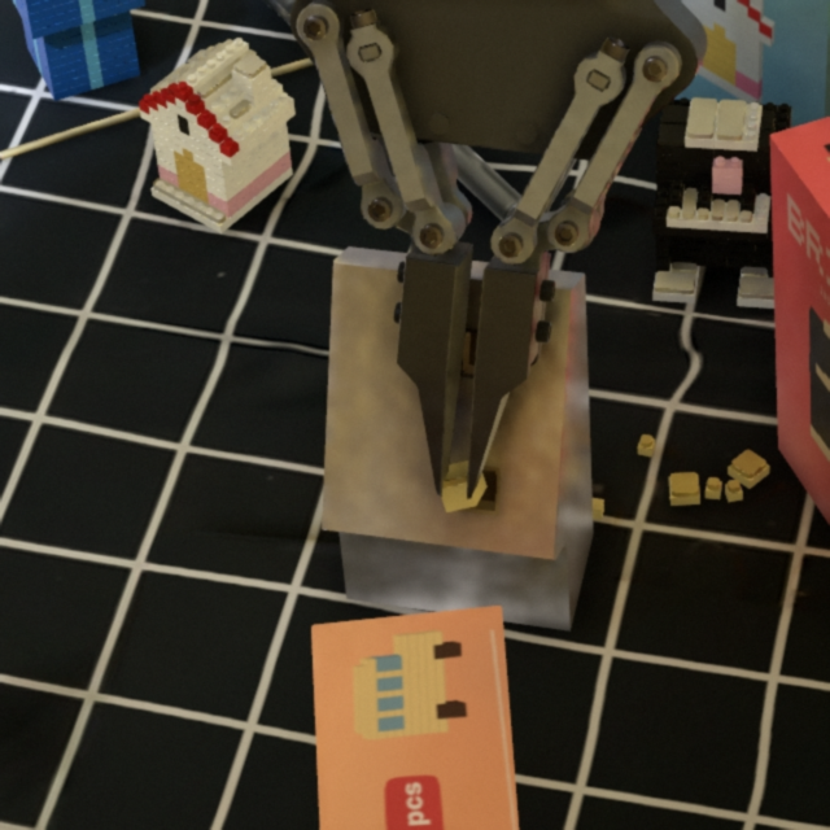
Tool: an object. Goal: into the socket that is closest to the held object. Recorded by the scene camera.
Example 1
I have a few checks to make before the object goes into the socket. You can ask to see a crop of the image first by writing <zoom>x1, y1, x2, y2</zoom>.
<zoom>400, 420, 530, 550</zoom>
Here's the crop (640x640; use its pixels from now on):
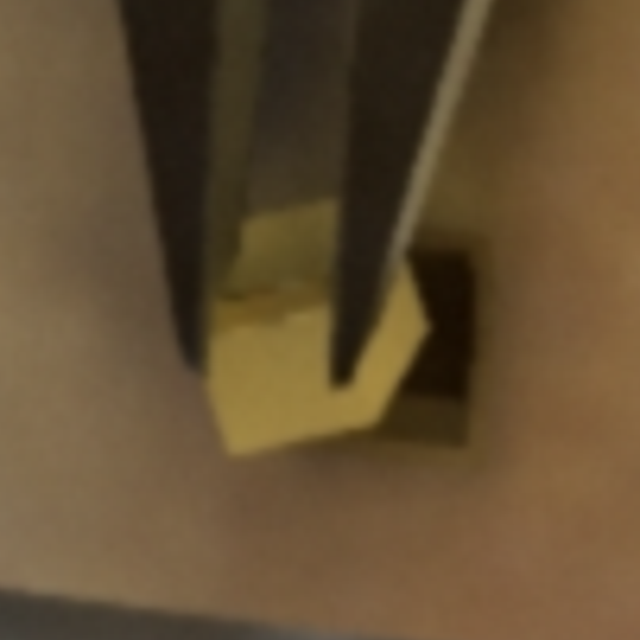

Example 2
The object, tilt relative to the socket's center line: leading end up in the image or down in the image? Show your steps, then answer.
Leading end at (332, 274)
10 mm back along its center line: (285, 354)
If it were straight, that would be at (286, 337)
The difference has a component of 17.5 px down in the image
At about 19.61 px/mm, that's 17.5 / 19.61 = 0.9 mm
Its tail end leans asin(0.9 / 10) = 5° that way, so its leading end points up in the image
Answer: Up

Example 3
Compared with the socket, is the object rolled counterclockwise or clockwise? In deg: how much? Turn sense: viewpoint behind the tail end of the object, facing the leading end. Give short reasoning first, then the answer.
Across its leading end, its midline runs from (307, 202) to (357, 346)
Matched to the socket, that would run from (335, 200) to (329, 347)
So it's rolled about 21° counterclockwise
Answer: 21° counterclockwise

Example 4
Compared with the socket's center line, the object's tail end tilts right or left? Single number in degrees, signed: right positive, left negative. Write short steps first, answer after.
Leading end at (332, 274)
10 mm back along its center line: (285, 354)
If it were straight, that would be at (286, 337)
The difference has a component of 1.0 px left
At about 20.02 px/mm, that's 1.0 / 20.02 = 0.0 mm
Its tail end leans asin(0.0 / 10) = 0° that way
Answer: 0

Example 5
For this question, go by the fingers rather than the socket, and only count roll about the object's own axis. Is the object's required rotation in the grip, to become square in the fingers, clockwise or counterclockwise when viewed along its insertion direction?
Clockwise

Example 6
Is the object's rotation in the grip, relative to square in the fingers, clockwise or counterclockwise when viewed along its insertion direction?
Counterclockwise

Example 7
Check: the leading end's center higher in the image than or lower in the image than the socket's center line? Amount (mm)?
3.7 mm higher

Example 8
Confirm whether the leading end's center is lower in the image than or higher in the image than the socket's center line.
Higher

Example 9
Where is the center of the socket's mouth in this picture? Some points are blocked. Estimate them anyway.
(374, 339)

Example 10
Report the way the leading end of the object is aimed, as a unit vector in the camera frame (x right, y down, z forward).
[0.24, -0.37, 0.90]

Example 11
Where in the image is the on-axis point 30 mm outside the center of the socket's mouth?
(235, 536)

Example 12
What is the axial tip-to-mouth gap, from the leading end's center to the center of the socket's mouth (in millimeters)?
1.5

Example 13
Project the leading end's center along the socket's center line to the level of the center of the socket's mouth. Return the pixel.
(339, 264)
